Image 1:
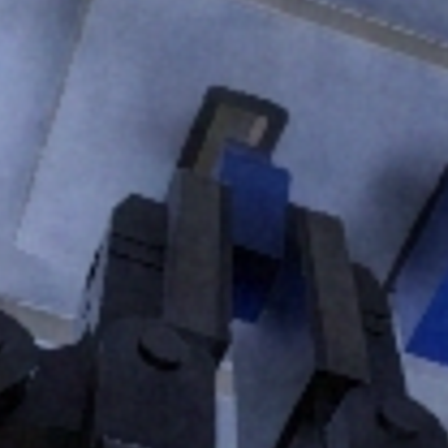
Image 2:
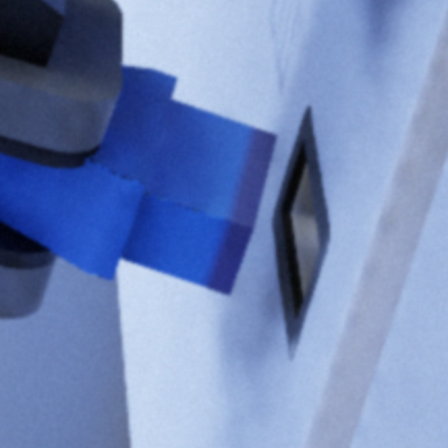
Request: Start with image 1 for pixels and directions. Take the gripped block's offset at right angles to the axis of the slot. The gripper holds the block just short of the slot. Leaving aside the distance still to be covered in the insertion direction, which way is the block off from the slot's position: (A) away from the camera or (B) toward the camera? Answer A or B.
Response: A
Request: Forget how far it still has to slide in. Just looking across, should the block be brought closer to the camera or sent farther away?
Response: closer
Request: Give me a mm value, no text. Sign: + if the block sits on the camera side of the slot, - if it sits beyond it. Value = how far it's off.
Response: -2.8
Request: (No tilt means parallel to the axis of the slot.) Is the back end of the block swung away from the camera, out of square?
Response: No
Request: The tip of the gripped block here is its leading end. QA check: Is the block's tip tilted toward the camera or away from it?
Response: The tip is tilted 10° away from the camera.
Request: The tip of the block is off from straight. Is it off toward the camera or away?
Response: away
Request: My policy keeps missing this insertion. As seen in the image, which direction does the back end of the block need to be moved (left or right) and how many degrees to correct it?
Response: Left, 5 degrees
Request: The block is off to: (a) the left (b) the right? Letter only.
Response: b
